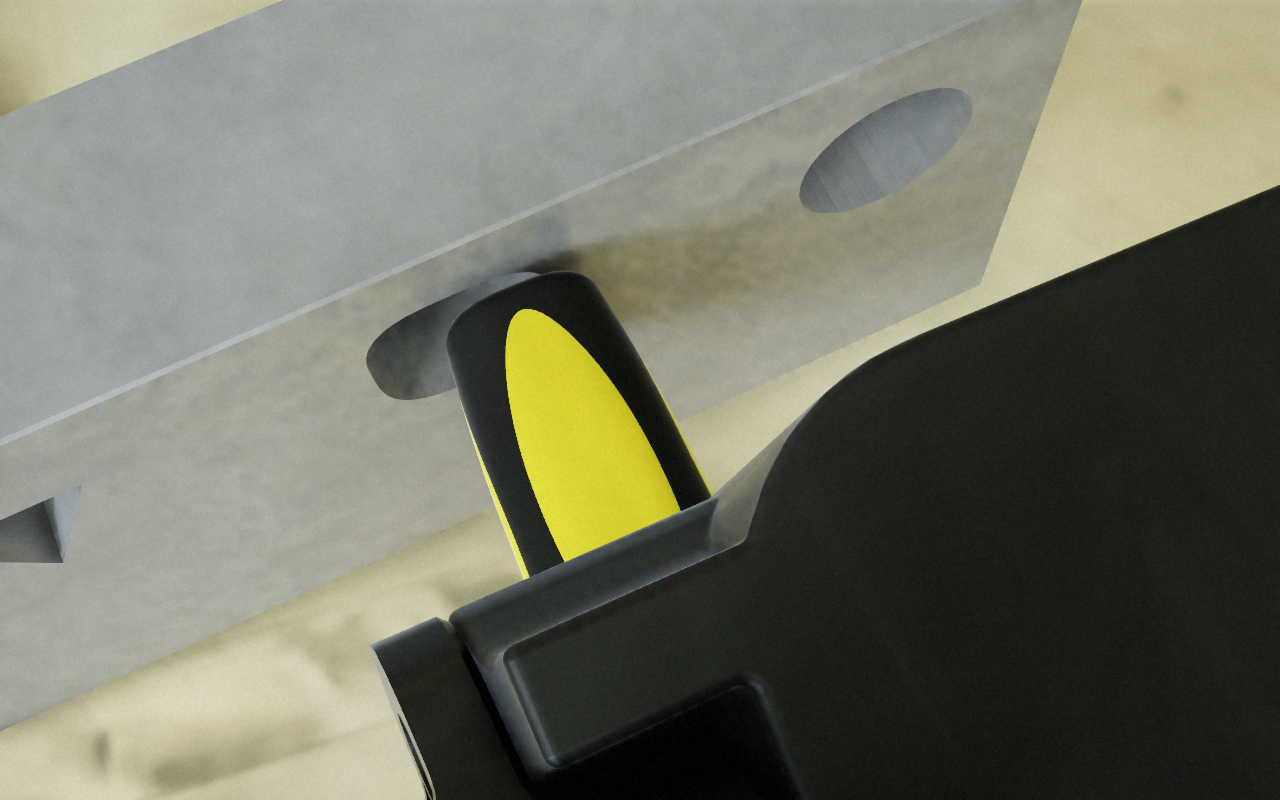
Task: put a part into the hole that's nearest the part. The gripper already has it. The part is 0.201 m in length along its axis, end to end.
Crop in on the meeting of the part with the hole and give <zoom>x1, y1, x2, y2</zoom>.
<zoom>300, 90, 780, 570</zoom>
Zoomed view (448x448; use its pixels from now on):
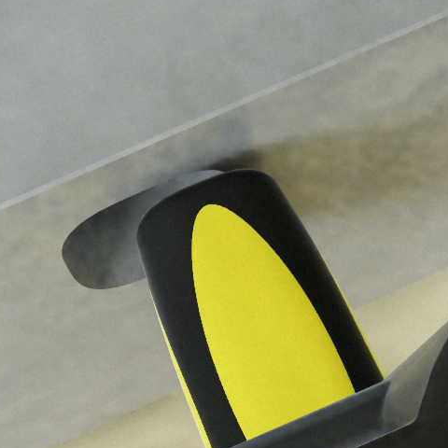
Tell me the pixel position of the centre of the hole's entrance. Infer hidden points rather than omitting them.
[155, 232]
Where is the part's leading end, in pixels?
[203, 207]
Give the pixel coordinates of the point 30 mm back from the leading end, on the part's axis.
[280, 379]
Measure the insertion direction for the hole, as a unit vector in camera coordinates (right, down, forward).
[-0.42, -0.84, 0.35]
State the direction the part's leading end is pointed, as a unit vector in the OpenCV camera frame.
[-0.39, -0.82, 0.41]
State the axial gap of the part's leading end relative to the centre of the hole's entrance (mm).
1.7 mm
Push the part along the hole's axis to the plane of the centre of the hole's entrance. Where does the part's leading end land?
[198, 198]
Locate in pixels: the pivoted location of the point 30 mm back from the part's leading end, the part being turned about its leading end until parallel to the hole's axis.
[286, 382]
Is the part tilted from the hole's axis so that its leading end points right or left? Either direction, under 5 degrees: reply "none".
none
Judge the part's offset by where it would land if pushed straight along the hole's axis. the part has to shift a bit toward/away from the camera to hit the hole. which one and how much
away, 4.4 mm
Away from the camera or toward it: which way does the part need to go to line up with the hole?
away
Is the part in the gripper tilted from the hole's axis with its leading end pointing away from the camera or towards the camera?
Away
